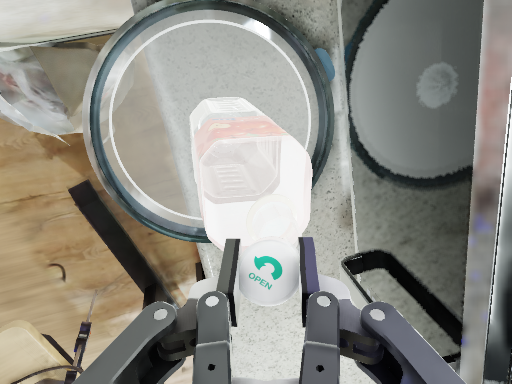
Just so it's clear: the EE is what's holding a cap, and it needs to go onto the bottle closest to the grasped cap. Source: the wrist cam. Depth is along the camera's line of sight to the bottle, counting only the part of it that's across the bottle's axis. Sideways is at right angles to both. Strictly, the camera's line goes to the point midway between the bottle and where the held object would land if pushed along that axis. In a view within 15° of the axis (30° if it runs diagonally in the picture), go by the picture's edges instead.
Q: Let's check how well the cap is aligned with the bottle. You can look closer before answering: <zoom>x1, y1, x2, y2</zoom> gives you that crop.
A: <zoom>180, 200, 320, 340</zoom>
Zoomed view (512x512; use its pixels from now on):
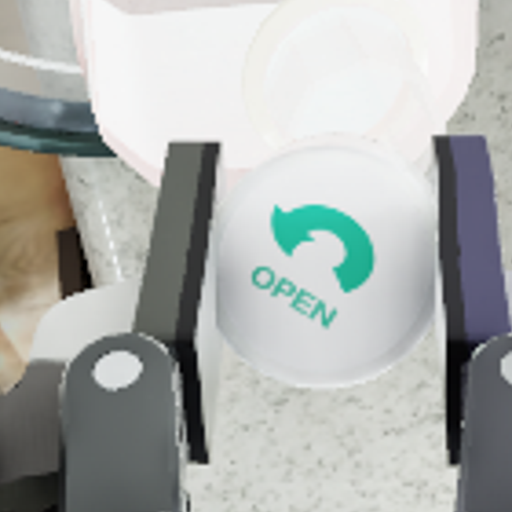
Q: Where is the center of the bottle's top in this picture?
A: [364, 135]
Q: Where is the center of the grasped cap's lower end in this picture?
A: [335, 246]
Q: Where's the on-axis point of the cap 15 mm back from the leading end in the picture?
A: [331, 259]
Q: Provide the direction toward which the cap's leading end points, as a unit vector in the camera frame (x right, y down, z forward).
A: [0.07, 0.09, 0.99]
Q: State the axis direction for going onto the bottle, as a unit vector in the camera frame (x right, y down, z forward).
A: [-0.19, -0.35, 0.92]
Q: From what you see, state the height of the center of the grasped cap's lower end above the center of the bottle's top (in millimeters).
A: 16.7
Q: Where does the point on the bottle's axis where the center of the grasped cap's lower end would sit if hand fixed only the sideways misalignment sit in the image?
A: [394, 191]
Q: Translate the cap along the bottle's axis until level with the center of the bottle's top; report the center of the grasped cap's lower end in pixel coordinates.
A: [310, 186]
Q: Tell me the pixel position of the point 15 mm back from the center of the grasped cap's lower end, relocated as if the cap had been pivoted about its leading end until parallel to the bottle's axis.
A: [361, 308]
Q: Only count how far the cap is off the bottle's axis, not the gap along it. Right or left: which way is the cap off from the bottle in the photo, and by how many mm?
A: Left, 10.7 mm
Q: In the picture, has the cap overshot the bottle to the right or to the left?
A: It has overshot to the left.
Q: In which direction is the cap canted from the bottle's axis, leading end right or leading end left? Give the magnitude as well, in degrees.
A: 3° right
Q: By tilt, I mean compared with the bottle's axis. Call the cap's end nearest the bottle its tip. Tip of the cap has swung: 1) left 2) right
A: 2
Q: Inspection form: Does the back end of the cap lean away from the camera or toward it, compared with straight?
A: The back end leans 30° toward the camera.
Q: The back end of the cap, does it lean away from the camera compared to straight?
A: No
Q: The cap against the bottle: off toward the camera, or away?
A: away
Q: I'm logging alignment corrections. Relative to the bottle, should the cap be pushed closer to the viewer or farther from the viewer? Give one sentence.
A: It should be pushed closer to the viewer.
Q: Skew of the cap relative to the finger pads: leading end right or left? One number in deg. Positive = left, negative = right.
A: 0
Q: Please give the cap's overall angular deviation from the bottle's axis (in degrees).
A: 30
